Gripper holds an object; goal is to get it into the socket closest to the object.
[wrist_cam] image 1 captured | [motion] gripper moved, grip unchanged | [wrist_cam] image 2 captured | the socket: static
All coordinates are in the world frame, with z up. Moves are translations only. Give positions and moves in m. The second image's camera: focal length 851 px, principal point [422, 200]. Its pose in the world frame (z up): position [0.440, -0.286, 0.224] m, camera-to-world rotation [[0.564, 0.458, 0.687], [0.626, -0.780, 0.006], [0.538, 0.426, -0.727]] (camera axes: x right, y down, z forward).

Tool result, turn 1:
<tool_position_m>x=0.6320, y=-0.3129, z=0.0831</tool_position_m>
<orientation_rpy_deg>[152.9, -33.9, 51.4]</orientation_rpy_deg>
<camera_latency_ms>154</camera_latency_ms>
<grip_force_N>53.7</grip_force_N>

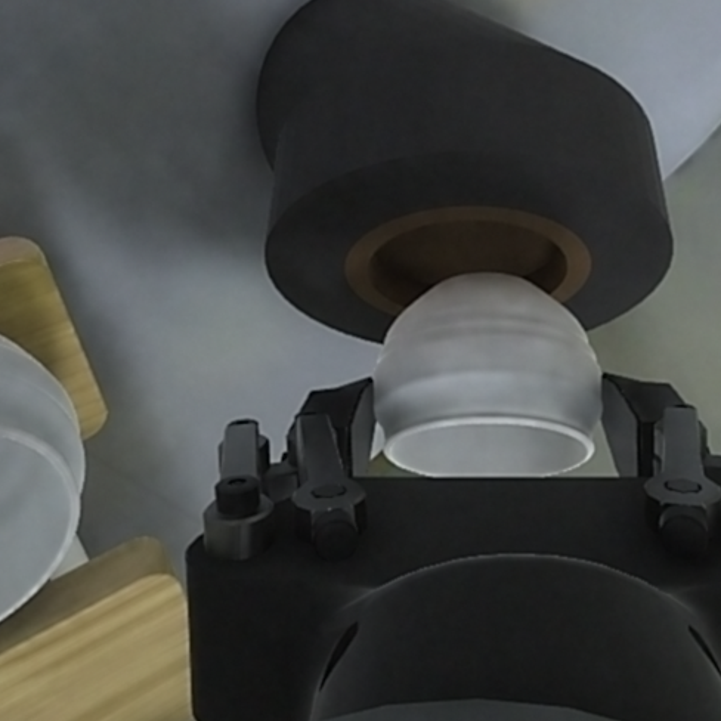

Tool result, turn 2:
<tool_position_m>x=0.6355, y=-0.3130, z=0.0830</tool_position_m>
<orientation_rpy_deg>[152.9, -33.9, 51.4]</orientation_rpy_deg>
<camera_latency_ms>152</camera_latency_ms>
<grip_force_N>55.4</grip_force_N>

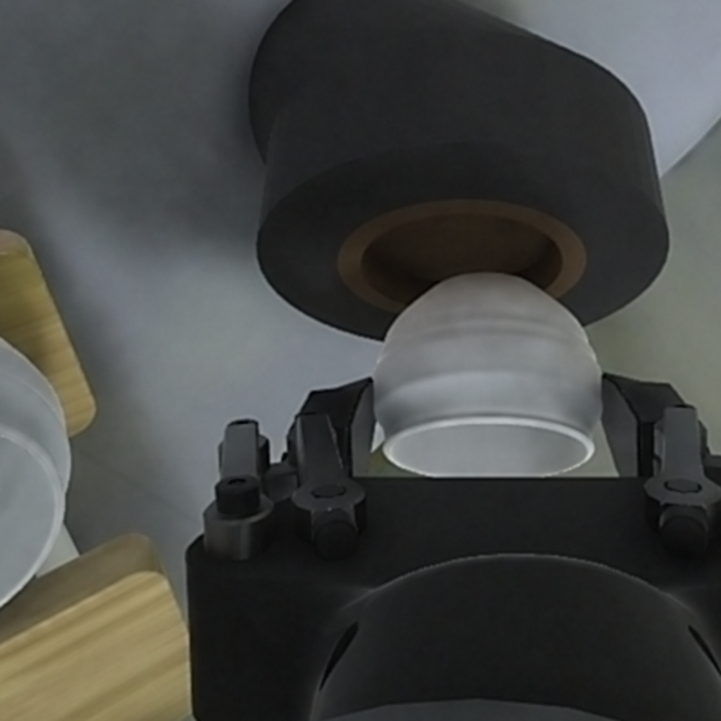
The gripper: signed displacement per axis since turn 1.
x=0.0035, y=-0.0001, z=-0.0001
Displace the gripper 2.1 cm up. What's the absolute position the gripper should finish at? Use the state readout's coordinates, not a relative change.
x=0.6355, y=-0.3130, z=0.1040
